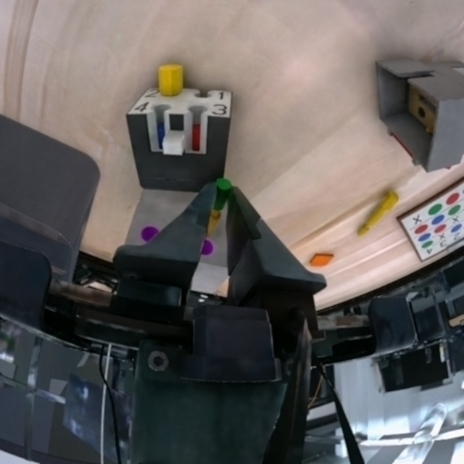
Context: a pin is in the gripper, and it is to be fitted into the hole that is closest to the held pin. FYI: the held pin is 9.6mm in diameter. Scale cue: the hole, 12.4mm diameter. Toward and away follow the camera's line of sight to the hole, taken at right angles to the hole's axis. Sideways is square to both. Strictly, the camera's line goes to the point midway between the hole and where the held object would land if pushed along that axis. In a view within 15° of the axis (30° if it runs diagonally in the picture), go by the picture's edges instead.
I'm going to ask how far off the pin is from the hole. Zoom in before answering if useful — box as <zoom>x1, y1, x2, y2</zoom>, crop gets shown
<zoom>150, 170, 250, 270</zoom>
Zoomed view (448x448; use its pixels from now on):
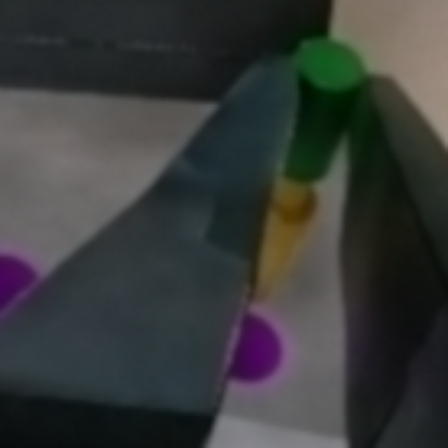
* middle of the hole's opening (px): (243, 346)
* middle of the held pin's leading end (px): (256, 299)
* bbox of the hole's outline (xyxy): [206, 313, 278, 379]
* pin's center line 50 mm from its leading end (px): (321, 92)
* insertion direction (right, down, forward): [-0.36, 0.53, 0.77]
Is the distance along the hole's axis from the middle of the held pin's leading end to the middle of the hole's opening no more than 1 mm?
yes
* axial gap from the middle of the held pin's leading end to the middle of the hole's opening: 1 mm
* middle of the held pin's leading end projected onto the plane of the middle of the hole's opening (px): (255, 301)
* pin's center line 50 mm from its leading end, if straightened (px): (362, 107)
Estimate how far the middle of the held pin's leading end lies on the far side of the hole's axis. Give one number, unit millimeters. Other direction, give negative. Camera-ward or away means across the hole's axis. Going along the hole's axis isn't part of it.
9
